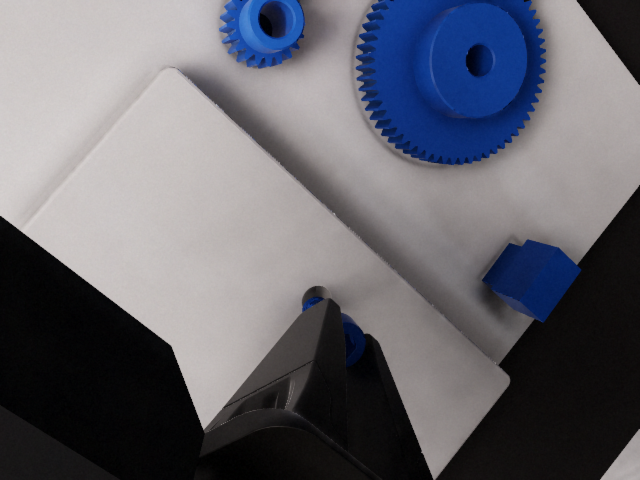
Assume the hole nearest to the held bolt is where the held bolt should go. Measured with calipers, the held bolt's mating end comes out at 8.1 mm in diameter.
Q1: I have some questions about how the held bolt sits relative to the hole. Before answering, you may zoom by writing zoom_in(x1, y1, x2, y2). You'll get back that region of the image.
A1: zoom_in(250, 250, 350, 350)
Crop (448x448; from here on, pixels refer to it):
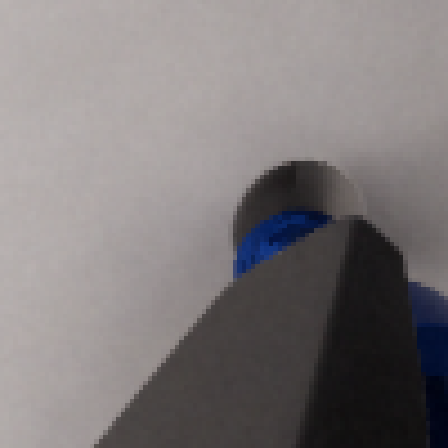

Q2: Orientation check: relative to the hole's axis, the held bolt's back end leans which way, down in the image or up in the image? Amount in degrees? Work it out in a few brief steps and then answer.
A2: Leading end at (293, 264)
10 mm back along its center line: (332, 318)
If it were straight, that would be at (345, 306)
The difference has a component of 10.6 px down in the image
At about 15.49 px/mm, that's 10.6 / 15.49 = 0.7 mm
Its back end leans asin(0.7 / 10) = 4° that way, so its leading end points up in the image
Answer: down, 4 deg

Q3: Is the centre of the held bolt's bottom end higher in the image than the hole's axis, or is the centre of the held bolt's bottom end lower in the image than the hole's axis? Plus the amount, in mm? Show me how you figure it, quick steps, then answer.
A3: Leading end at (293, 264), hole at (300, 228)
Gap along the axis ≈ 2.1 mm
Pushed straight in, it lands at (282, 256)
Its miss has a component of 26.1 px down in the image
Scale that way ≈ 14.67 px/mm
Offset = 26.1 / 14.67 = 1.8 mm
Answer: lower, 1.8 mm

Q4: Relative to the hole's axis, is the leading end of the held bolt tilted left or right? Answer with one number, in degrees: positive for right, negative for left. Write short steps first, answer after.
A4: Leading end at (293, 264)
10 mm back along its center line: (332, 318)
If it were straight, that would be at (345, 306)
The difference has a component of 13.0 px left
At about 15.2 px/mm, that's 13.0 / 15.2 = 0.9 mm
Its back end leans asin(0.9 / 10) = 5° that way, so its leading end points right
Answer: 5

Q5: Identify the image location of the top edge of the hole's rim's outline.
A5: (300, 161)

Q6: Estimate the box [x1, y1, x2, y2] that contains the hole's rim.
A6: [235, 162, 363, 294]

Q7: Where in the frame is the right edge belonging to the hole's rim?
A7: (364, 222)

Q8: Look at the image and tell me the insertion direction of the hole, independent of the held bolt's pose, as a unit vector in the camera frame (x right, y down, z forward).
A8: [-0.33, -0.17, 0.93]

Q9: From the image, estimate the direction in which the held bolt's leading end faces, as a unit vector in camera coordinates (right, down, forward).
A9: [-0.25, -0.24, 0.94]

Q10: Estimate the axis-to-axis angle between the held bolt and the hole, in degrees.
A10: 6 deg
